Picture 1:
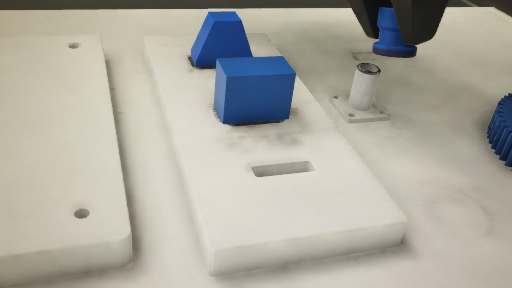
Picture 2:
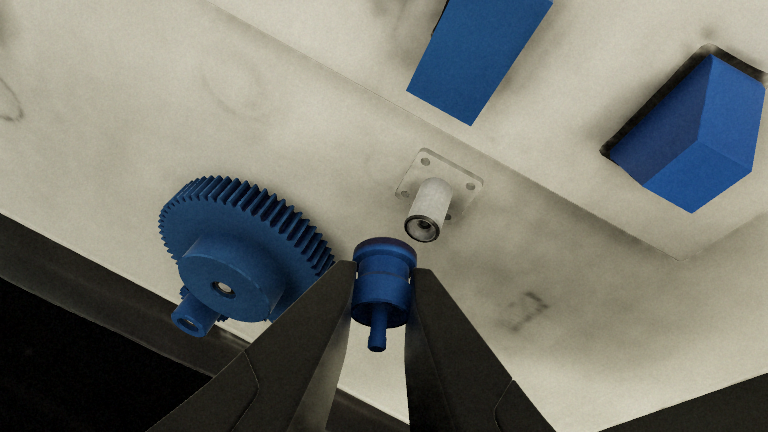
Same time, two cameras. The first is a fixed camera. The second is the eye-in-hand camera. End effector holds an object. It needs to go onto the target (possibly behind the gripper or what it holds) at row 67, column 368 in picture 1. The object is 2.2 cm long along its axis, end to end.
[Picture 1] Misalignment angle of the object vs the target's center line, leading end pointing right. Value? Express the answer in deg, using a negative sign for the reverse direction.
7
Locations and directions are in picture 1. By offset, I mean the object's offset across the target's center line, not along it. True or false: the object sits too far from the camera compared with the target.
False
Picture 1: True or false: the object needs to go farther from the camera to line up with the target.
True
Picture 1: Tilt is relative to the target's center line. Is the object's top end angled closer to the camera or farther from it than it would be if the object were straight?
It's angled farther from the camera.
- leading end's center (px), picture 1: (393, 54)
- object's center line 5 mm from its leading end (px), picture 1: (395, 39)
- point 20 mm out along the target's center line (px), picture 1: (382, 11)
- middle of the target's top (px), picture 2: (421, 230)
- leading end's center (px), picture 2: (385, 254)
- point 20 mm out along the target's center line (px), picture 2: (394, 298)
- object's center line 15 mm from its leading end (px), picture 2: (379, 315)
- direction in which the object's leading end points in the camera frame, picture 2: [0.08, -0.78, 0.62]
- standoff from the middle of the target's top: 7.0 mm
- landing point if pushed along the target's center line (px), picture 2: (394, 233)
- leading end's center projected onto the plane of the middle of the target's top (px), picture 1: (388, 73)
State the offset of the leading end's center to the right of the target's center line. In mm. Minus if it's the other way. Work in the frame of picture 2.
-5.4
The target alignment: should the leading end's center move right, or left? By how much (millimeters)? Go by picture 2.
5.4 mm right
